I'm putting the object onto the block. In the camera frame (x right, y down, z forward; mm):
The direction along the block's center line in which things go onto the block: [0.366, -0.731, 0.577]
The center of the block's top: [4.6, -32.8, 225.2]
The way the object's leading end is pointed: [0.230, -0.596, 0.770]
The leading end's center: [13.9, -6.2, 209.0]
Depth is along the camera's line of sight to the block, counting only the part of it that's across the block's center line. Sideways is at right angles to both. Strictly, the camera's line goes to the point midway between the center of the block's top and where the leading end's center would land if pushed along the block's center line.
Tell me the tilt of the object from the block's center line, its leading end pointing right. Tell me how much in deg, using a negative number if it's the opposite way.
-3.5
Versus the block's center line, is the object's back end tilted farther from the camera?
no
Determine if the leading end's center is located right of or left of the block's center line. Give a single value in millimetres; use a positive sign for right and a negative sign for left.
20.3
